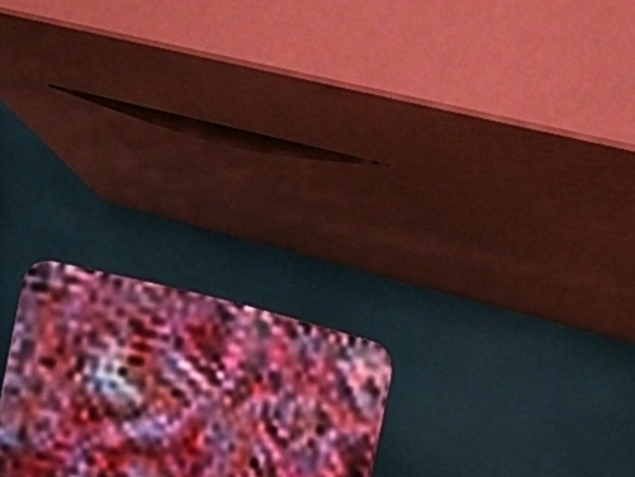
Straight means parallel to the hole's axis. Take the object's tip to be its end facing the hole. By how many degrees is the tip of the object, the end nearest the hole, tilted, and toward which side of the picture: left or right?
11° to the left
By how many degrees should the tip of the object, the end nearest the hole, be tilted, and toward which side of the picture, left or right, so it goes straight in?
11° to the right
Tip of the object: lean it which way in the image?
Right
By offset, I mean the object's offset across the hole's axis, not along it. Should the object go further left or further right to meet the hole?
left
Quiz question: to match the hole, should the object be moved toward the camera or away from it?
Away from it
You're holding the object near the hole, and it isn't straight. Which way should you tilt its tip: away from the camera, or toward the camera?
away
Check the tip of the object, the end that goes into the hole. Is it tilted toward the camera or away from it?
Toward the camera
